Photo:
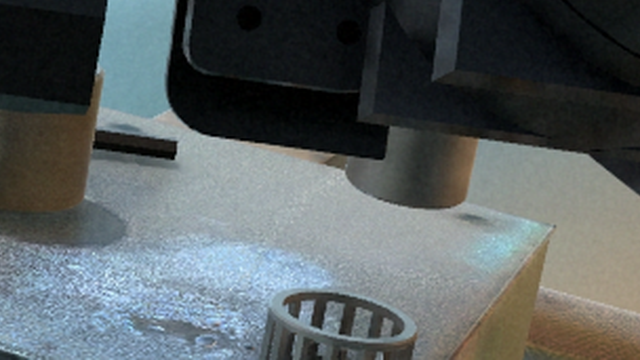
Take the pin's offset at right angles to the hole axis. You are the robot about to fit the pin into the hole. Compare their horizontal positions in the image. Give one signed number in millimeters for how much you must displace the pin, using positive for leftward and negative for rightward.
+5.6 mm
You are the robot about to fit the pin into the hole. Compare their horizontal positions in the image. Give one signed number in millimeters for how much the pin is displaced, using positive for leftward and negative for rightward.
-5.6 mm
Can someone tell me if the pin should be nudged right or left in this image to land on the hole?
It should be nudged left.
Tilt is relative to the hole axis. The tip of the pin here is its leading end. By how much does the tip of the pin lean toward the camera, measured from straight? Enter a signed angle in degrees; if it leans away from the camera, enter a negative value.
-3°
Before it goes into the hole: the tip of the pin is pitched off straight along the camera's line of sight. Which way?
Away from the lens
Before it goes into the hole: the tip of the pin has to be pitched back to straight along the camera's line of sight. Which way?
Toward the lens
